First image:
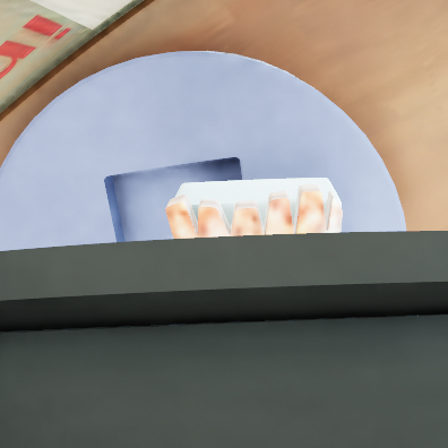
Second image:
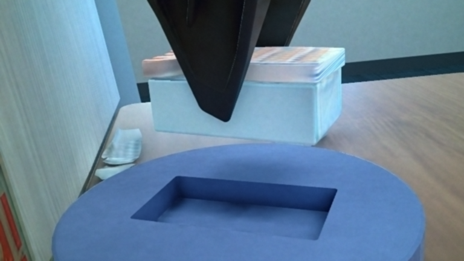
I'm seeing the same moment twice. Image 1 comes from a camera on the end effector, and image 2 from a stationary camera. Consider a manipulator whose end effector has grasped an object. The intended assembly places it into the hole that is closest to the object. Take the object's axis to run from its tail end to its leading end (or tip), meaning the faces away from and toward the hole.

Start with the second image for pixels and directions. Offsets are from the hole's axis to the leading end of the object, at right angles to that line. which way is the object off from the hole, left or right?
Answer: right
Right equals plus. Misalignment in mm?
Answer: 7 mm
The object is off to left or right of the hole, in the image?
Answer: Right
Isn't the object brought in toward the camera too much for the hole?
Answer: No
